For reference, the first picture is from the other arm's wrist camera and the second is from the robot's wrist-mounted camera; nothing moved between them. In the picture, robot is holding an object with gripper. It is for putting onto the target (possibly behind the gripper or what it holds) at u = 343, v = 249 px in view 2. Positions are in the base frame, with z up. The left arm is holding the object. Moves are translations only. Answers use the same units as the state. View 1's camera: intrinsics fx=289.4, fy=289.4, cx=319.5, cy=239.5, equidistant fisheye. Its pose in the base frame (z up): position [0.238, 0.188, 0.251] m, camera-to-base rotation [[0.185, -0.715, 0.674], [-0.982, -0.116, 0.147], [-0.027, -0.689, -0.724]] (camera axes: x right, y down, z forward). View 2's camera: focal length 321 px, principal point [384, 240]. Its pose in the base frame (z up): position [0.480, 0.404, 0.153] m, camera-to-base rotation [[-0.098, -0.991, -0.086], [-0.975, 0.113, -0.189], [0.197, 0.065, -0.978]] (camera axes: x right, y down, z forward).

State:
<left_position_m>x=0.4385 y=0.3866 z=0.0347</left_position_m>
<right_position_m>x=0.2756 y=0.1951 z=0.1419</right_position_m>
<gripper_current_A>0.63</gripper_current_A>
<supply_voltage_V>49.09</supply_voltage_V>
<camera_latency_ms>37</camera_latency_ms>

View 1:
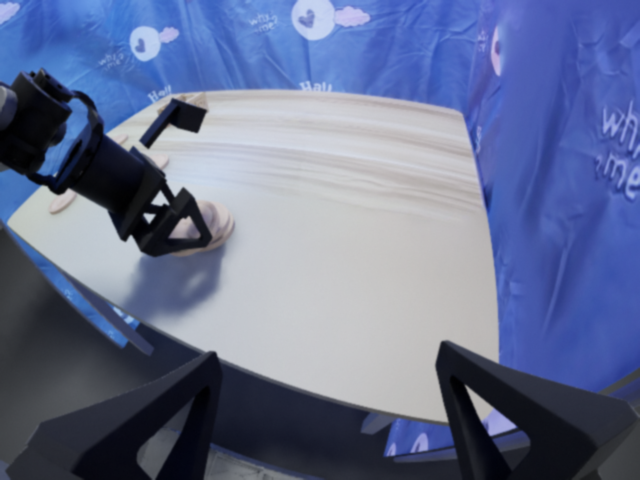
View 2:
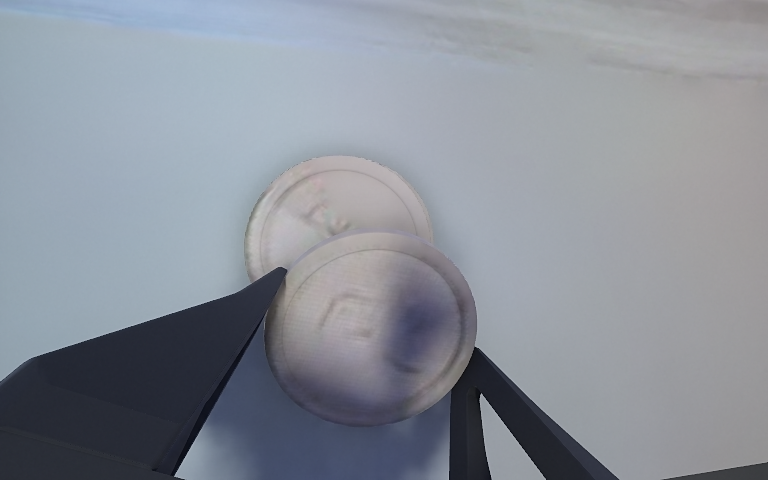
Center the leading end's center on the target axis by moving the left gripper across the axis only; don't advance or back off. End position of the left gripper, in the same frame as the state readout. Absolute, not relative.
x=0.4686 y=0.3941 z=0.0347
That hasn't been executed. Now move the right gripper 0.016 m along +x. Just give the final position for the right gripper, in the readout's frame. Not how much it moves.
x=0.2916 y=0.1951 z=0.1419
